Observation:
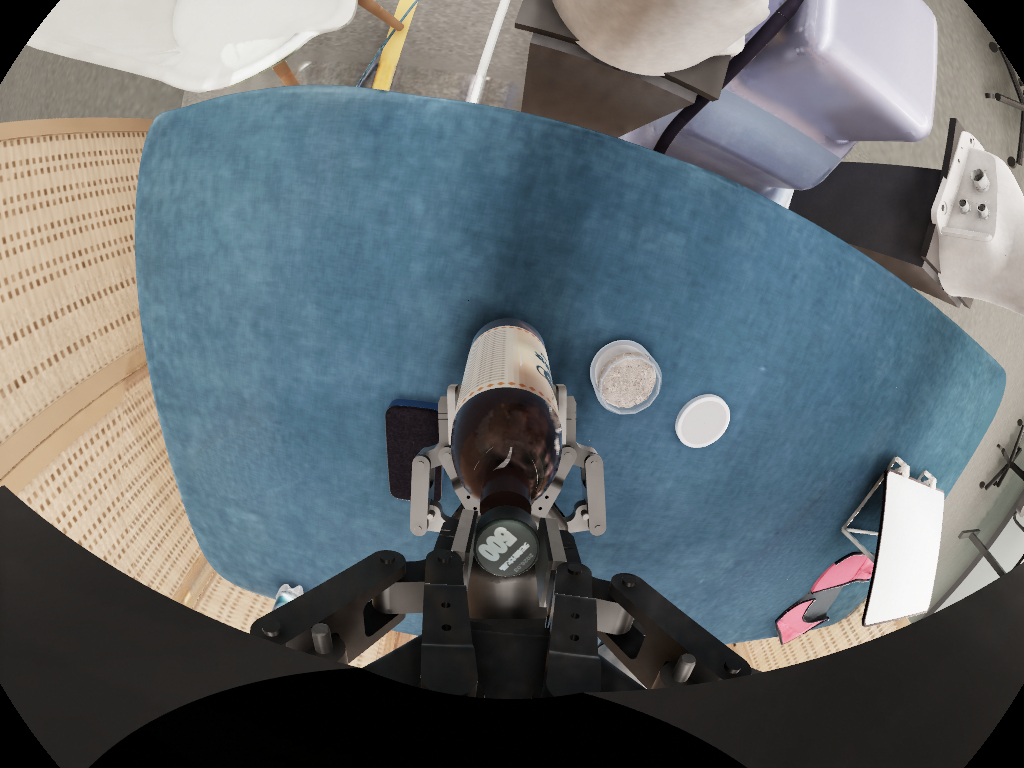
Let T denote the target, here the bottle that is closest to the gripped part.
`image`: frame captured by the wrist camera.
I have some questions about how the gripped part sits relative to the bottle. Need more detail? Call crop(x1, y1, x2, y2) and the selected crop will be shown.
crop(450, 470, 560, 580)
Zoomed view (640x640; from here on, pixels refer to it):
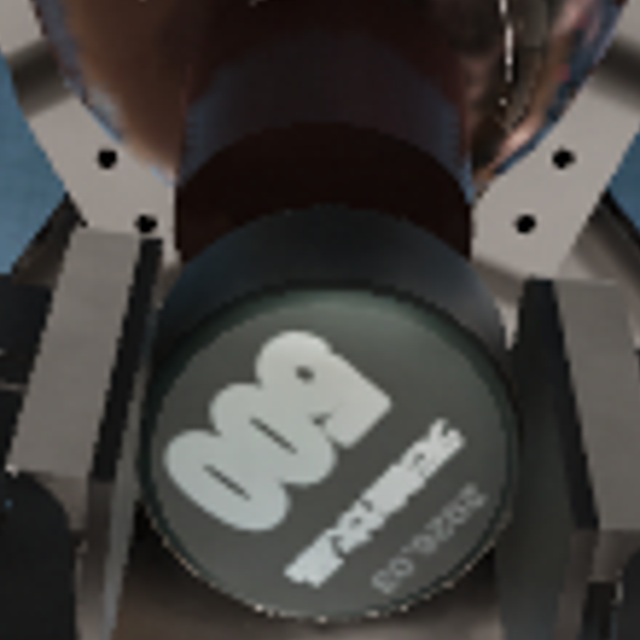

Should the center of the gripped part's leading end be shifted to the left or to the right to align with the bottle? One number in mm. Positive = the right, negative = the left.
-0.6

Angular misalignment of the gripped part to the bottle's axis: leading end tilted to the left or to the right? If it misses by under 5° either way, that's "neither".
neither

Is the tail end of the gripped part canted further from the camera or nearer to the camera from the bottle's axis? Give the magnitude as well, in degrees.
Nearer, 22°

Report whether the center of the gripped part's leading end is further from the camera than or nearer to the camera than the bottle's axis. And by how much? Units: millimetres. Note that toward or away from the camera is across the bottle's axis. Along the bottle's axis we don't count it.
Further, 4.5 mm

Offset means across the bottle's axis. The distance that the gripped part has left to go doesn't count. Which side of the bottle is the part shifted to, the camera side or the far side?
The far side, 4.5 mm.

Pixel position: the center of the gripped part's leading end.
(329, 370)

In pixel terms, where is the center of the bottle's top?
(323, 234)

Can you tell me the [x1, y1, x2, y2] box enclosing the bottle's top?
[172, 122, 474, 337]

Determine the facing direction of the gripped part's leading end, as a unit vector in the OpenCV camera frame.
[-0.01, -0.08, 1.00]

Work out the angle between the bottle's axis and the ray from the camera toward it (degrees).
44°

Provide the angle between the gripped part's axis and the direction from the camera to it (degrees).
25°

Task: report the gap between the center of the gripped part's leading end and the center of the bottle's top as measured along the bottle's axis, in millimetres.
10.7 mm

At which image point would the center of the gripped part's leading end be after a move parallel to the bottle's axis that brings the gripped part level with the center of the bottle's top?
(330, 274)

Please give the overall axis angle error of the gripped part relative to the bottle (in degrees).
22°
